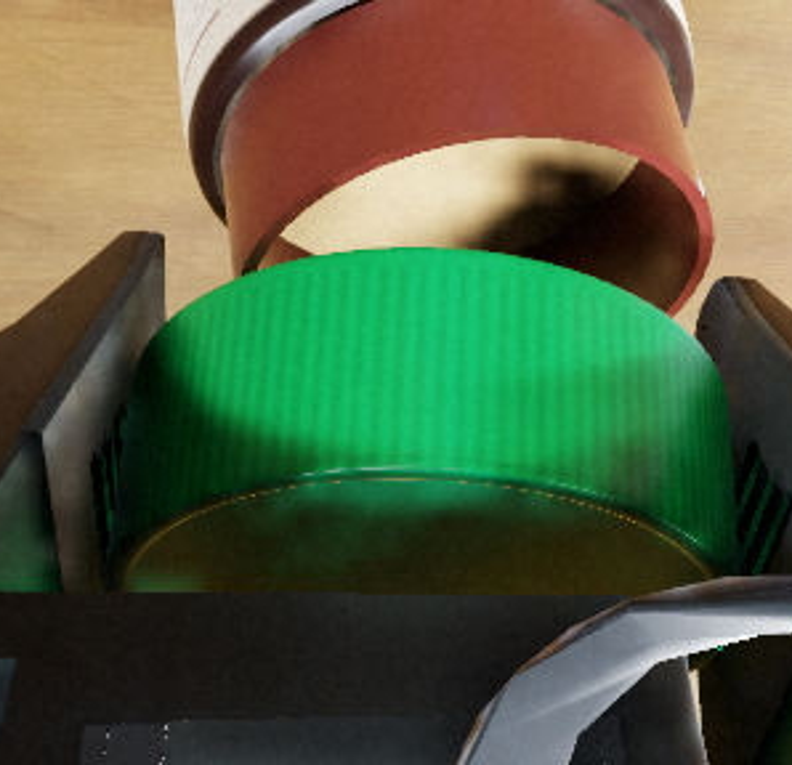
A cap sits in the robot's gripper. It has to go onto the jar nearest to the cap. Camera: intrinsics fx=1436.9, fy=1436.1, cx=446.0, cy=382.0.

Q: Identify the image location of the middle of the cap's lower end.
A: (429,426)
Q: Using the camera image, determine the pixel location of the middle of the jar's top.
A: (477,288)
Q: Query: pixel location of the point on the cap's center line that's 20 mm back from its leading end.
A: (423,586)
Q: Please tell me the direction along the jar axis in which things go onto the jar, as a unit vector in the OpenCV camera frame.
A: [-0.16, -0.85, 0.50]
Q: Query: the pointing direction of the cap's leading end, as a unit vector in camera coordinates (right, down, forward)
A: [0.03, -0.84, 0.54]
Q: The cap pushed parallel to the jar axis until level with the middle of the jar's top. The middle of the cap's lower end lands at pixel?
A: (406,293)
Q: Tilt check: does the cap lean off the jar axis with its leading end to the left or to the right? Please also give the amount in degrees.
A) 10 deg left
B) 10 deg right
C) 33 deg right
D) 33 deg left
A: B
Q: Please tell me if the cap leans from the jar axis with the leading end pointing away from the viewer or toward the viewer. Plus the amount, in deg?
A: Away, 3 deg
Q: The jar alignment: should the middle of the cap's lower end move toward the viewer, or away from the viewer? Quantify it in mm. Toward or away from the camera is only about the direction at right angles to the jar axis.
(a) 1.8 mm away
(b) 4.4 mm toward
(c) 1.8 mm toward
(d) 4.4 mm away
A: a
